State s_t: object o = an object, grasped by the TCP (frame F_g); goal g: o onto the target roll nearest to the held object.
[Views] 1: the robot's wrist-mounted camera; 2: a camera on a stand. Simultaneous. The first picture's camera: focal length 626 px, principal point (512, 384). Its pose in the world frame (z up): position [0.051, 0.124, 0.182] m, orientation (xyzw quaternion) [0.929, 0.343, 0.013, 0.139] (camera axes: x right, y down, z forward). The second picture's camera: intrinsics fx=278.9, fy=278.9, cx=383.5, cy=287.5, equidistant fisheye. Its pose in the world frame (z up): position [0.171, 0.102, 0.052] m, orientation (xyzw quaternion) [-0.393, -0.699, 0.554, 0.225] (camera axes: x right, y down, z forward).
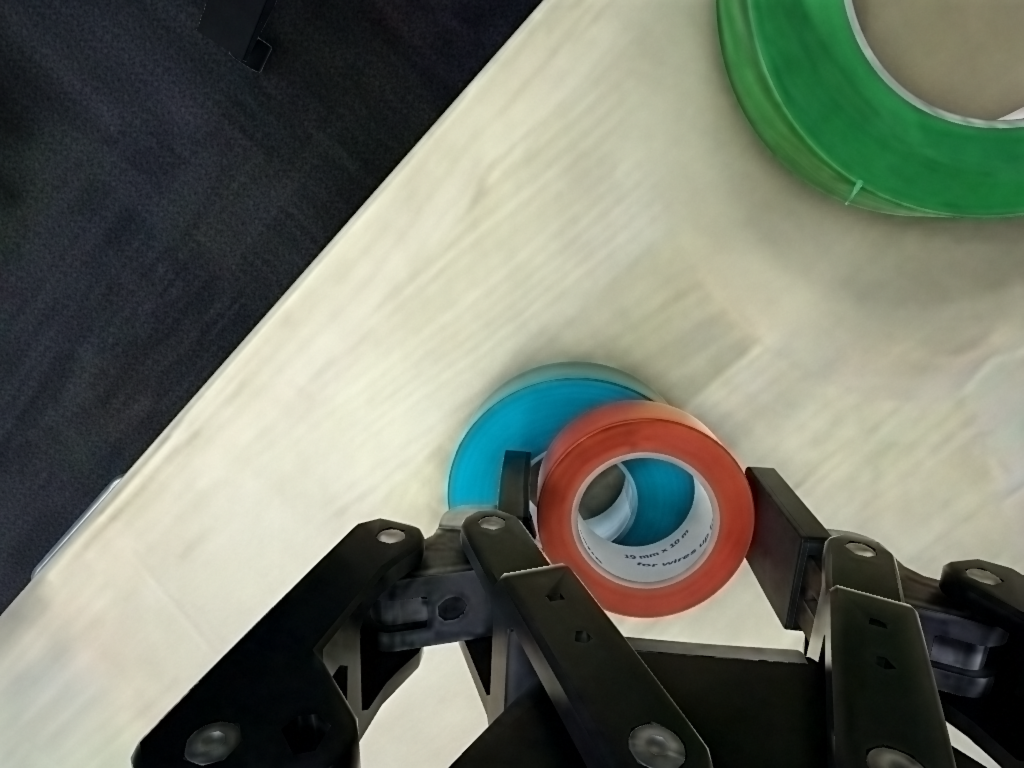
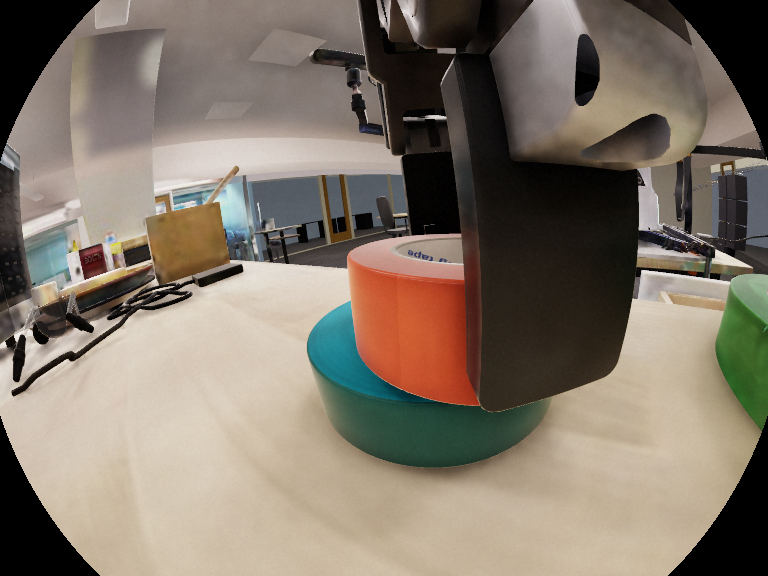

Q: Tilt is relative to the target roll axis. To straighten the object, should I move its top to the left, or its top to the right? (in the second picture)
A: Top to the left
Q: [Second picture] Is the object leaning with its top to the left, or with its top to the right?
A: Top to the right
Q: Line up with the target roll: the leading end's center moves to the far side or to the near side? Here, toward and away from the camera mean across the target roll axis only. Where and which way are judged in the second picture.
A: far side
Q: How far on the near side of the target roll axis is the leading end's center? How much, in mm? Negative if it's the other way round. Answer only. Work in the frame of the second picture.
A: 13.9
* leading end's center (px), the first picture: (633, 490)
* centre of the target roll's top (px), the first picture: (574, 502)
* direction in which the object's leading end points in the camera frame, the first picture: [0.06, -0.21, 0.98]
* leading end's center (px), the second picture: (470, 331)
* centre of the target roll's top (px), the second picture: (434, 316)
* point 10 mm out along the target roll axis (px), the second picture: (432, 282)
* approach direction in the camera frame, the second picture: [0.12, 0.95, 0.29]
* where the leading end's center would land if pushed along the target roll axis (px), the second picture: (470, 338)
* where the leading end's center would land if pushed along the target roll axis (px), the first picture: (632, 487)
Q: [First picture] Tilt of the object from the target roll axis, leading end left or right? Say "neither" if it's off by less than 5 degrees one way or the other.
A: neither
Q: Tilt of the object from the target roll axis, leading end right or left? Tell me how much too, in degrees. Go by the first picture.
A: left, 1 degree
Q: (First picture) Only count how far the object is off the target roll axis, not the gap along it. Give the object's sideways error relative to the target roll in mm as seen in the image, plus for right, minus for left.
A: +16.5 mm
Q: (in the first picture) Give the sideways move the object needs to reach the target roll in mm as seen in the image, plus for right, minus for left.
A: -16.5 mm
